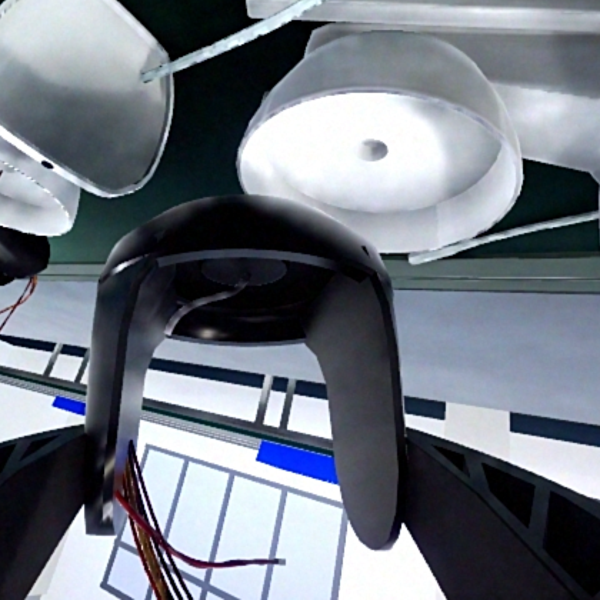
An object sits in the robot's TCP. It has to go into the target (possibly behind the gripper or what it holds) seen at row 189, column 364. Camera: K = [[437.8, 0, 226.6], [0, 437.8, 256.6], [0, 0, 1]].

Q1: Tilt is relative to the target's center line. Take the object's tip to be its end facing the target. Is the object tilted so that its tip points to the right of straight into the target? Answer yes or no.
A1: no
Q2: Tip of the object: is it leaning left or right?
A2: Left.
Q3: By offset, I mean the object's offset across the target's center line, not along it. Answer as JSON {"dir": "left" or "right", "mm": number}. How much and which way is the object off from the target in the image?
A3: {"dir": "left", "mm": 34.1}
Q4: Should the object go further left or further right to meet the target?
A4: right
